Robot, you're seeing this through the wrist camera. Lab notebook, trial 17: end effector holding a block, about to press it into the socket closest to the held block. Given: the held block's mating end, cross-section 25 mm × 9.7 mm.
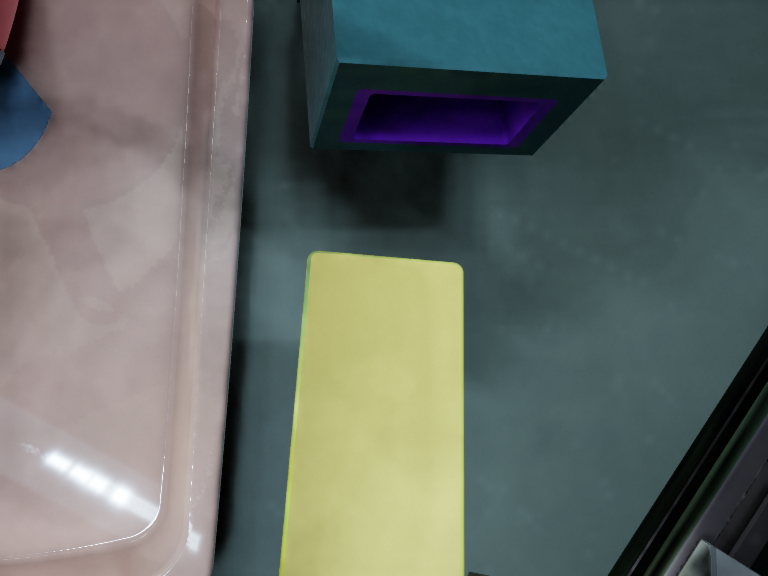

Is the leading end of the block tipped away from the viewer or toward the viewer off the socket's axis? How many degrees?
Away, 7.4°
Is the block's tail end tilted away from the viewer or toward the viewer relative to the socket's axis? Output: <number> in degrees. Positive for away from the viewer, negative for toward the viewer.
-7.4
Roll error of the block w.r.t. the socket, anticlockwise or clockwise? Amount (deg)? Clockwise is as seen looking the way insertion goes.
Anticlockwise, 6.9°
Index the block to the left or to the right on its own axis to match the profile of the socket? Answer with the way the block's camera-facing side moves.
Right
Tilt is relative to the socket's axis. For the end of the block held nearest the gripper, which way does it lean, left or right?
left
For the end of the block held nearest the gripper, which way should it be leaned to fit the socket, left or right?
right
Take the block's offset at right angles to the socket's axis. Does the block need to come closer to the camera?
No.
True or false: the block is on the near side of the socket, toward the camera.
True
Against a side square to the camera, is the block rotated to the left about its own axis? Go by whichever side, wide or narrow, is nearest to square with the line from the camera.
No
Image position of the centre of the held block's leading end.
x=383, y=267
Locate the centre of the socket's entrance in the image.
x=445, y=121
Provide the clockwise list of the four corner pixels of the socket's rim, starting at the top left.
x=370, y=93, x=543, y=102, x=507, y=144, x=352, y=139
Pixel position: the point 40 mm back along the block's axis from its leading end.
x=372, y=522
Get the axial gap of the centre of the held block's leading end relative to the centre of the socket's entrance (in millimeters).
26.1 mm
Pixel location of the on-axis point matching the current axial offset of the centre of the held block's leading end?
x=463, y=261
